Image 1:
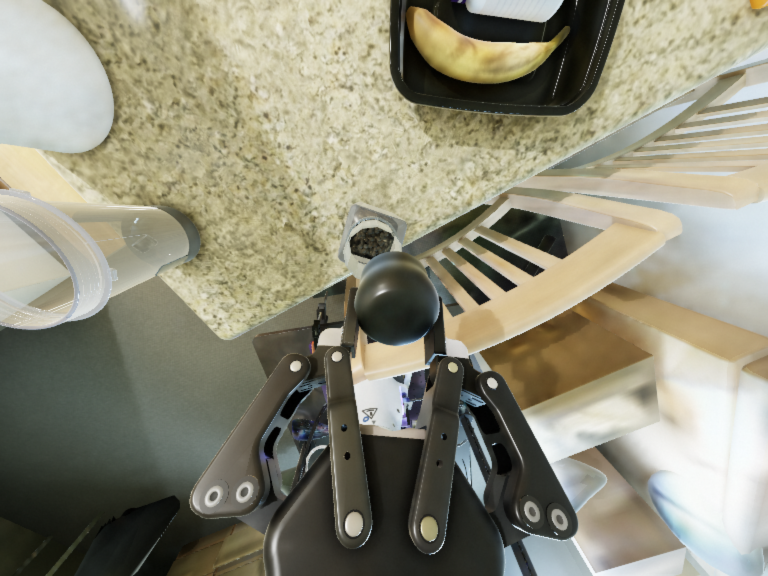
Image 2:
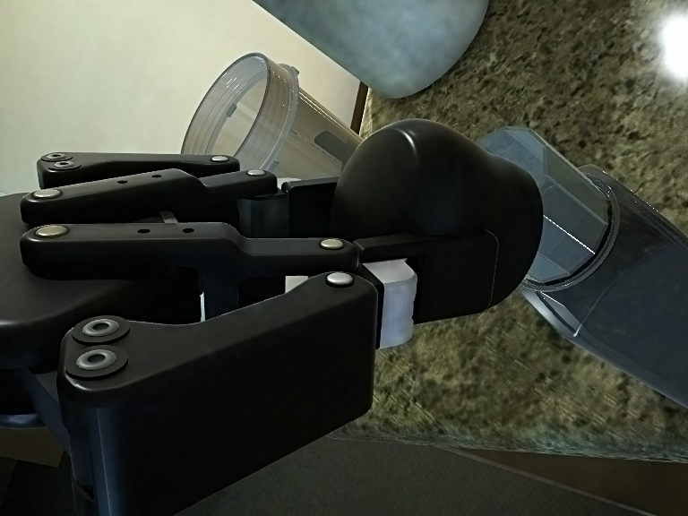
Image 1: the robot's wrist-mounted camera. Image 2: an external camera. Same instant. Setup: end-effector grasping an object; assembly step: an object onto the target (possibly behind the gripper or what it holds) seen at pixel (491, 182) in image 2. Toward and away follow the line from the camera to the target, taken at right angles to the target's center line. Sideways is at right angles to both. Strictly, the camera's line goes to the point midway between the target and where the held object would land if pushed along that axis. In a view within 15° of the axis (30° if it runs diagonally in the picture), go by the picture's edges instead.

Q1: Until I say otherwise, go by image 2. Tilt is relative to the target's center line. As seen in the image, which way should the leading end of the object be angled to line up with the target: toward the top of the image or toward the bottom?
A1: bottom

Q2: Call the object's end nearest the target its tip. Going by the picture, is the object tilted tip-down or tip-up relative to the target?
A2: tip-up

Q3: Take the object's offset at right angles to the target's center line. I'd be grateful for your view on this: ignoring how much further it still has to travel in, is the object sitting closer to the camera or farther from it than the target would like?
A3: closer

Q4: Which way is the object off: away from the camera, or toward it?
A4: toward

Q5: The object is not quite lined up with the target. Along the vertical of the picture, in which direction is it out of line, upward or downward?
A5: Downward
